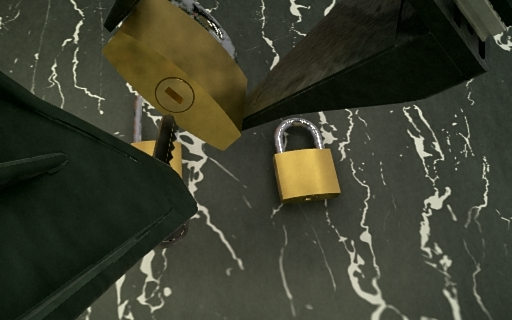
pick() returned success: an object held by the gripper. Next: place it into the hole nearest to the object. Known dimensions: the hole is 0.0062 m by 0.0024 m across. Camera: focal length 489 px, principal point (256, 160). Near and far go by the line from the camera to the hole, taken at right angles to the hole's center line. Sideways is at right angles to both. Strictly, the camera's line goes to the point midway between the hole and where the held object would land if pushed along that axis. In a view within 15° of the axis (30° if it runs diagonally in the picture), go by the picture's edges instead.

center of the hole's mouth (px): (174, 95)
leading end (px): (169, 116)
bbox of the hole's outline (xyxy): [163, 86, 185, 104]
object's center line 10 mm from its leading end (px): (164, 141)
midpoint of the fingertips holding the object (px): (151, 170)
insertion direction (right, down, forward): [0.03, -0.58, 0.82]
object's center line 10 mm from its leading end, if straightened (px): (162, 135)
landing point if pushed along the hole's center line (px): (176, 96)

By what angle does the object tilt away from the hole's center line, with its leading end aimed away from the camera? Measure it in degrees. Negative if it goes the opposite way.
-11

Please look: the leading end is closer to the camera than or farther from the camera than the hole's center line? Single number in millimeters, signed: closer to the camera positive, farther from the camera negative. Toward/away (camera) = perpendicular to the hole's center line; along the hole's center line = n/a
-0.2

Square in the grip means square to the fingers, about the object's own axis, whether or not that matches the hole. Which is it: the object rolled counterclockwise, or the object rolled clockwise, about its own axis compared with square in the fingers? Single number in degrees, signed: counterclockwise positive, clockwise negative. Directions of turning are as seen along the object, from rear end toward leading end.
12

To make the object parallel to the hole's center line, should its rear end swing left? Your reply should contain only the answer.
yes

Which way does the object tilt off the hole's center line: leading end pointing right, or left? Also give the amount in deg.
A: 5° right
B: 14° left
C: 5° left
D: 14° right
C

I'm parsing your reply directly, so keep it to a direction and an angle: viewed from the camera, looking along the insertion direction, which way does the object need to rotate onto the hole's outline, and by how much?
clockwise 10°

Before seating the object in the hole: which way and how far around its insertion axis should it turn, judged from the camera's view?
clockwise 10°
